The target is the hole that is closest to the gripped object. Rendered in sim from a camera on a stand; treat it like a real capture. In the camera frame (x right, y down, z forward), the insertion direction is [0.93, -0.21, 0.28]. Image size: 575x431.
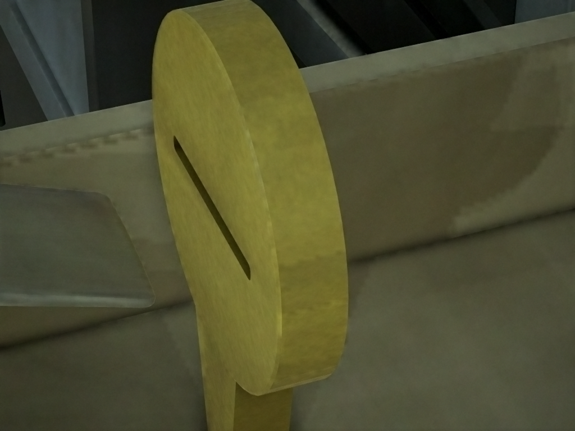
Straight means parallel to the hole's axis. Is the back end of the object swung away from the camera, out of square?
No
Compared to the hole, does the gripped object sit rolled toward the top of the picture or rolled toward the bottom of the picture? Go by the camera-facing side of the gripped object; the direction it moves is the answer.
Up
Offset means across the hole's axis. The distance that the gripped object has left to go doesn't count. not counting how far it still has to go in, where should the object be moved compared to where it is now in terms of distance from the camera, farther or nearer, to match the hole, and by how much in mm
farther, 12 mm
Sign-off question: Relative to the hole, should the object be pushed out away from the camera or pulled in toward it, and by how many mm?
Out away from the camera, 12 mm
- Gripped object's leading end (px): (134,247)
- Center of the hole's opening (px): (210,204)
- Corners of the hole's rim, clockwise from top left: (173,132), (250,267), (250,283), (173,148)
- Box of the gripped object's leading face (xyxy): [110, 195, 159, 304]
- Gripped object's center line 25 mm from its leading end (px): (35,243)
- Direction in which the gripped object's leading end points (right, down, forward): [0.94, 0.05, 0.34]
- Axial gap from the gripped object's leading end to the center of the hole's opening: 25 mm
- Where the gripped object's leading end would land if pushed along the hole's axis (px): (227,226)
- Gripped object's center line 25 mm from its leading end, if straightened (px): (36,269)
